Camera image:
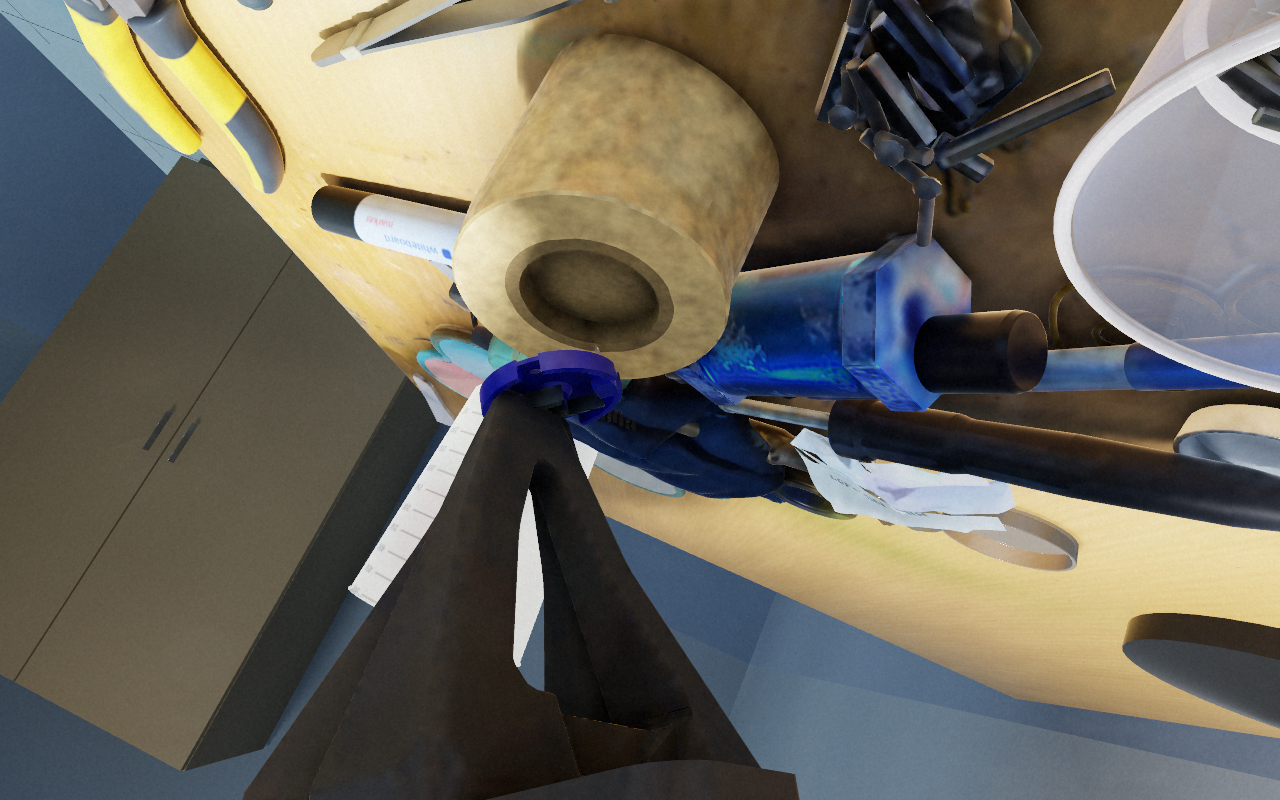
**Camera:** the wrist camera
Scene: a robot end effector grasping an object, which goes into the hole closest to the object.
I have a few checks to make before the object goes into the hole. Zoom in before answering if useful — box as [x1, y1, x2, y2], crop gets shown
[400, 130, 740, 470]
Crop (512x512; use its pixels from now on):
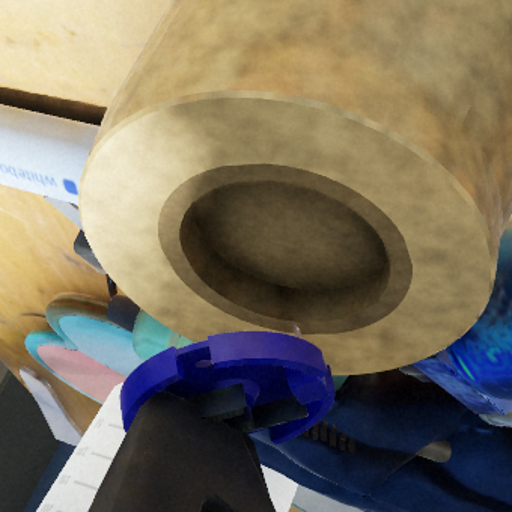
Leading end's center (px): (220, 353)
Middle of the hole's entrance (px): (284, 256)
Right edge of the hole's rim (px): (387, 285)
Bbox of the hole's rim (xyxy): [179, 180, 390, 322]
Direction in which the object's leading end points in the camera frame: [-0.21, -0.88, 0.43]
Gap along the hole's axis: 17.5 mm
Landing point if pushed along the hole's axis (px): (248, 251)
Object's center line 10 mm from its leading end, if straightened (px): (202, 417)
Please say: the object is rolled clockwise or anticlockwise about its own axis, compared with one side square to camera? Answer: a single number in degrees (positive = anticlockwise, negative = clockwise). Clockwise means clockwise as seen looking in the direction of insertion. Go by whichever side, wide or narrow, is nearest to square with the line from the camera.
+14
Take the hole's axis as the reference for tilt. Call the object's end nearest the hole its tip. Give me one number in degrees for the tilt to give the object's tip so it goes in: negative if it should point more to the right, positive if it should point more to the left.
-22°
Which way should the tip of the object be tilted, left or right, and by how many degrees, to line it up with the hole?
Right, 22 degrees
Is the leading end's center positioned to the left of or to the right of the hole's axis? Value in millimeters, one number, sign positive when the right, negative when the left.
-5.0
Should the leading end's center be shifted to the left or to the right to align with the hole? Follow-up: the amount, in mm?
5.0 mm right
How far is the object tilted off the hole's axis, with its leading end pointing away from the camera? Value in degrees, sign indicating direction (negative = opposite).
-1
